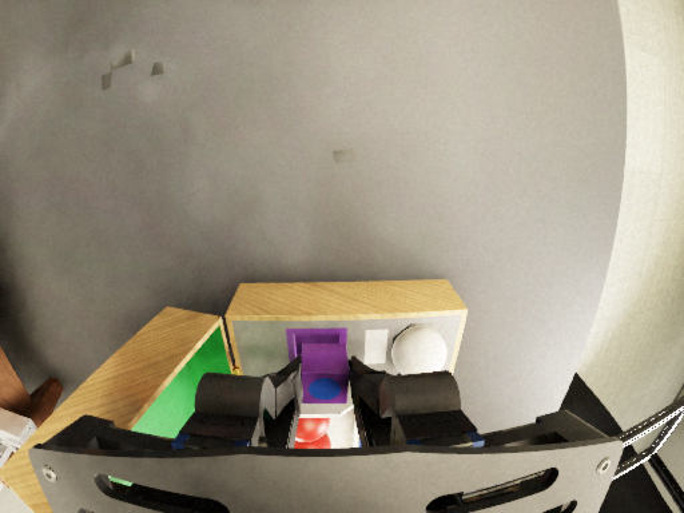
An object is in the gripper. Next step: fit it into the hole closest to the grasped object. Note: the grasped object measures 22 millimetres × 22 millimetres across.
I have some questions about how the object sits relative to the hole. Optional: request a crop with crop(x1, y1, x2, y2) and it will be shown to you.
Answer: crop(250, 270, 390, 410)
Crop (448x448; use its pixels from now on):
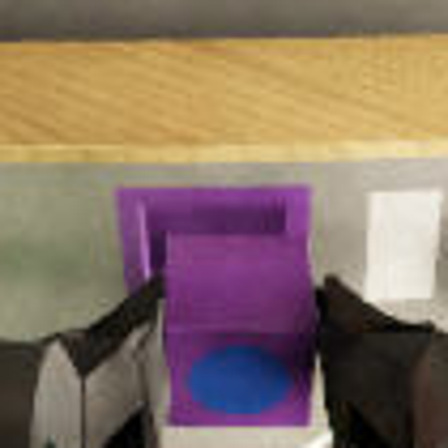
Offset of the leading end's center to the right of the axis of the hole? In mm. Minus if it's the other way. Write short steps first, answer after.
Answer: Leading end at (237, 285), hole at (216, 261)
Gap along the axis ≈ 9.6 mm
Pushed straight in, it lands at (237, 248)
Its miss has a component of 21.5 px to the right
Scale that way ≈ 5.87 px/mm
Offset = 21.5 / 5.87 = 3.7 mm
Answer: 3.7
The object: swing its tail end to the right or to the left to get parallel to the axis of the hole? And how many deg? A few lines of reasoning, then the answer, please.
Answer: Leading end at (237, 285)
20 mm back along its center line: (239, 372)
If it were straight, that would be at (238, 372)
The difference has a component of 1.1 px to the right
At about 6.8 px/mm, that's 1.1 / 6.8 = 0.2 mm
Its tail end leans asin(0.2 / 20) = 1° that way, so its leading end points to the left
Answer: 1 degree left
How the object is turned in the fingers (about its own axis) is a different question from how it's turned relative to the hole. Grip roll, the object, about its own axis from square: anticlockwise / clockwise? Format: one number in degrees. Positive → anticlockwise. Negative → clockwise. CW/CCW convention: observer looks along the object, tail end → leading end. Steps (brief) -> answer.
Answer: Across its leading end, its midline runs from (170, 284) to (305, 285)
Square in the fingers, that would run from (170, 285) to (305, 284)
So it's rolled about 1° clockwise
Answer: -1
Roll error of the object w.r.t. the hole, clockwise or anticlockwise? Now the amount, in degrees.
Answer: 1 degree clockwise
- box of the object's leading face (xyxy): [168, 231, 309, 333]
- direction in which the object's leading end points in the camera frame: [-0.05, -0.39, 0.92]
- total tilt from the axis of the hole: 1 degree
